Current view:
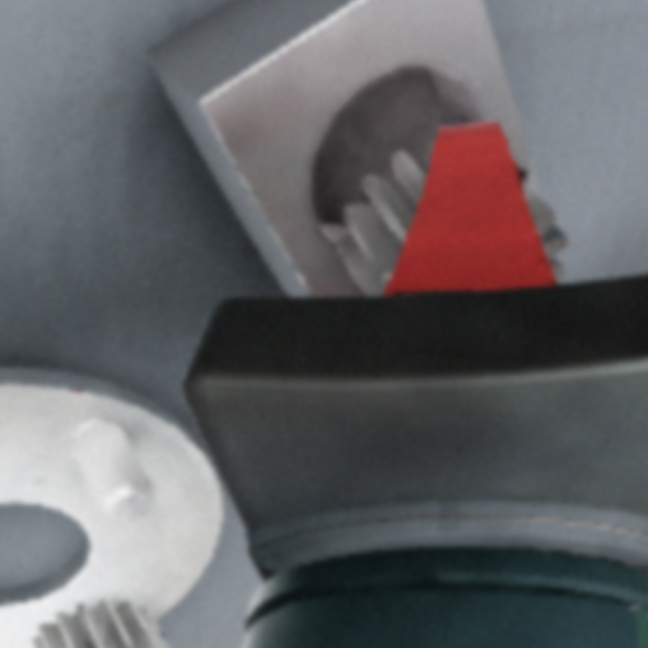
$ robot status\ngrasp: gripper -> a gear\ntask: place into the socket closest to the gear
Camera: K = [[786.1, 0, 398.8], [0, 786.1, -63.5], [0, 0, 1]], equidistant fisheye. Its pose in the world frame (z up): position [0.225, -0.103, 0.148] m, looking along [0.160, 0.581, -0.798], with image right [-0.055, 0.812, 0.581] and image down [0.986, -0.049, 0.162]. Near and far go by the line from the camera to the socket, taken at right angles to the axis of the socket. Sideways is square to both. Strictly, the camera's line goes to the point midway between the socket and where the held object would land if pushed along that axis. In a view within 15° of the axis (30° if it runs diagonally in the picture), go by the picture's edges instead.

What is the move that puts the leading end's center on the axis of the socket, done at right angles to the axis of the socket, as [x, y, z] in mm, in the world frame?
[-10.9, -1.0, 0.0]
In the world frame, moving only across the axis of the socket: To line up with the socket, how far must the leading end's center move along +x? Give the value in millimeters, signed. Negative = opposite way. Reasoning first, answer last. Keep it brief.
Move down in the image ≈ -7.7 mm, along [0.76, -0.65, 0.00]
Move farther from the camera ≈ -7.8 mm, along [0.65, 0.76, 0.00]
x: -7.7 × 0.76 + -7.8 × 0.65 = -10.9 mm
Answer: -10.9
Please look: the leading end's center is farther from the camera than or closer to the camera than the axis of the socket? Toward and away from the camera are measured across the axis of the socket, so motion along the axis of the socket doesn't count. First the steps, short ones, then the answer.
Leading end at (427, 221), socket at (401, 163)
Gap along the axis ≈ 9.8 mm
Pushed straight in, it lands at (402, 203)
Its miss has a component of 24.0 px farther from the camera
Scale that way ≈ 3.06 px/mm
Offset = 24.0 / 3.06 = 7.8 mm
Answer: farther
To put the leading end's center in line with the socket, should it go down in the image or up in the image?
up
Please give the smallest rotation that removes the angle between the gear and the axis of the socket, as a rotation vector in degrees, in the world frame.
[-14, -3, 0]
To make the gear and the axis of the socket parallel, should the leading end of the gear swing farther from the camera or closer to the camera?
closer
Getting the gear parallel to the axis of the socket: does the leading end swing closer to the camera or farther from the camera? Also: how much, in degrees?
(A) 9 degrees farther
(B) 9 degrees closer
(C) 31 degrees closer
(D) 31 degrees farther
B
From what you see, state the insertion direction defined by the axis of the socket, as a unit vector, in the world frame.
[0.00, 0.00, -1.00]
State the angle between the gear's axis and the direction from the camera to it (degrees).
41 degrees
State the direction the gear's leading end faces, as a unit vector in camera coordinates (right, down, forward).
[-0.36, -0.22, 0.91]
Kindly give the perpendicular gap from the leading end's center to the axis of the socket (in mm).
11.0 mm
